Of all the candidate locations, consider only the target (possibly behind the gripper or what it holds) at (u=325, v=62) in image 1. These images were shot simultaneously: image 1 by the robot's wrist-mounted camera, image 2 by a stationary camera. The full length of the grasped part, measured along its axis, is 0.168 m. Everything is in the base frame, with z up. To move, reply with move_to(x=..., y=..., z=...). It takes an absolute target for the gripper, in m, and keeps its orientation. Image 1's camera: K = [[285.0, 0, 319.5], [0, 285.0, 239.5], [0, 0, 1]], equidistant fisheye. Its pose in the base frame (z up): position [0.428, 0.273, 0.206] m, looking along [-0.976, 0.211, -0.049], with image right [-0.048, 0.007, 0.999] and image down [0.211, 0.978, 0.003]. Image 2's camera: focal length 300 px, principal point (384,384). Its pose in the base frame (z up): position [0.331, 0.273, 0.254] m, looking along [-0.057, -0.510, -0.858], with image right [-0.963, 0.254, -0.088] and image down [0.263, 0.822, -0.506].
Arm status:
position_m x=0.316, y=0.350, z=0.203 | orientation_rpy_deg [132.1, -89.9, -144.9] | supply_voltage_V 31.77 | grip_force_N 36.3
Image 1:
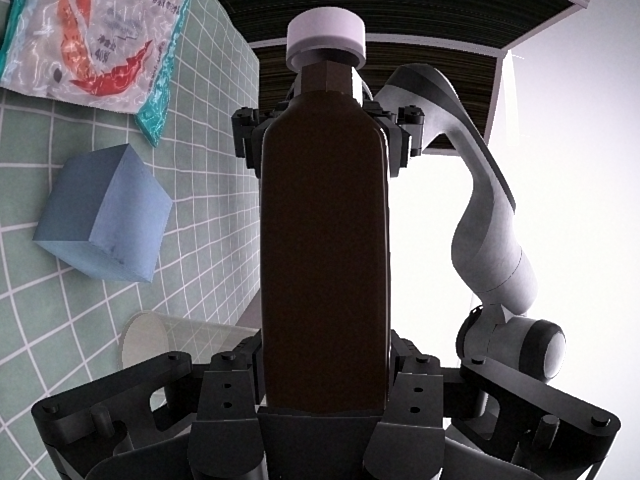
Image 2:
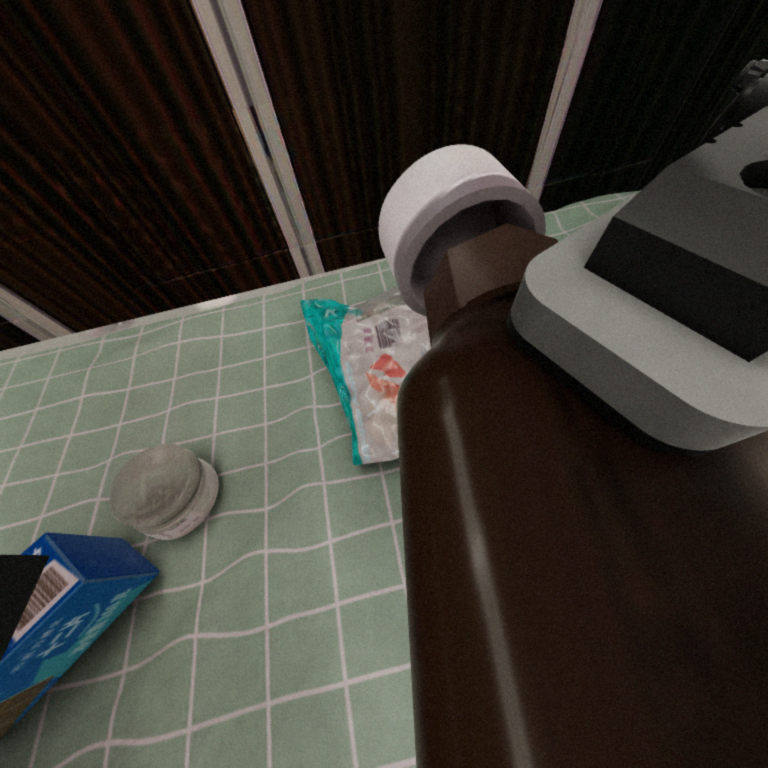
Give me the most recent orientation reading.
[132.1, -89.9, -144.9]

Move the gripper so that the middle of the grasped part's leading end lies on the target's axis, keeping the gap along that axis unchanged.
move_to(x=0.317, y=0.350, z=0.202)

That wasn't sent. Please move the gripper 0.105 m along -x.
move_to(x=0.211, y=0.350, z=0.203)
